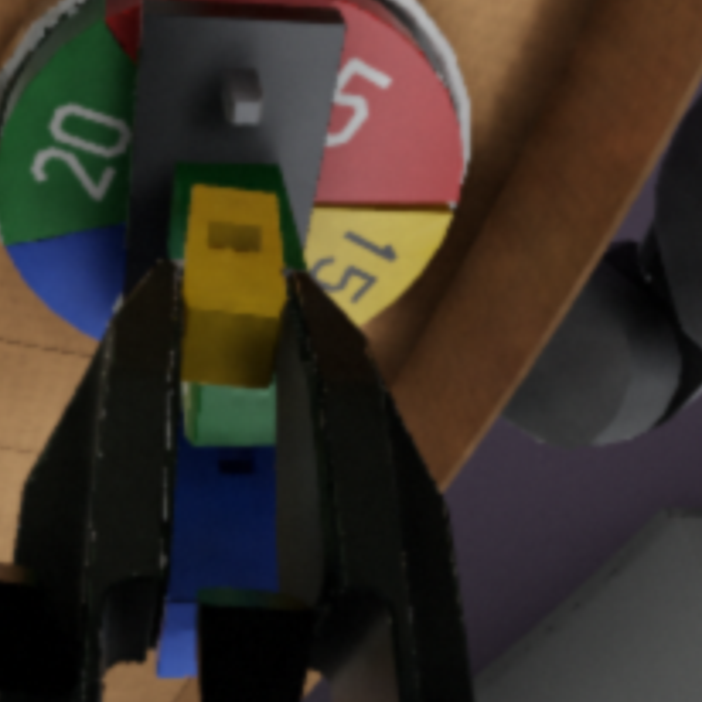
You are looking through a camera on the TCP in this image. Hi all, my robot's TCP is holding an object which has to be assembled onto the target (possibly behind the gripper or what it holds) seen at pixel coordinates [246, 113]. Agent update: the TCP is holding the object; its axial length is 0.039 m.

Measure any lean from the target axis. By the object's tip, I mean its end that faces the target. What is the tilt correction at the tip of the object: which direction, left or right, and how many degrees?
Left, 4°
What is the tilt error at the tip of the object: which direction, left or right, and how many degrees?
Right, 4°
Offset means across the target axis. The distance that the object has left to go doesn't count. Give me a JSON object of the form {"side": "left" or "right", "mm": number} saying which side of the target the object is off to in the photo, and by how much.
{"side": "left", "mm": 7.0}
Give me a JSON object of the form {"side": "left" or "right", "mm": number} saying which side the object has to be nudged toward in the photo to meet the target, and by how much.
{"side": "right", "mm": 7.0}
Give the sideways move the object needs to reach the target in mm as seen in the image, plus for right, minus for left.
+7.0 mm
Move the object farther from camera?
No
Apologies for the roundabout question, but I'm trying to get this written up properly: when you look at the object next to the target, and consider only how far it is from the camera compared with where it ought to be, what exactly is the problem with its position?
It's too far from the camera
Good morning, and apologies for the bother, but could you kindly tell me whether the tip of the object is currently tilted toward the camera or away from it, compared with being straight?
Away
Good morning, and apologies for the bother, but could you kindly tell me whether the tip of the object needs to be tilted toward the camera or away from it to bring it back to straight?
Toward
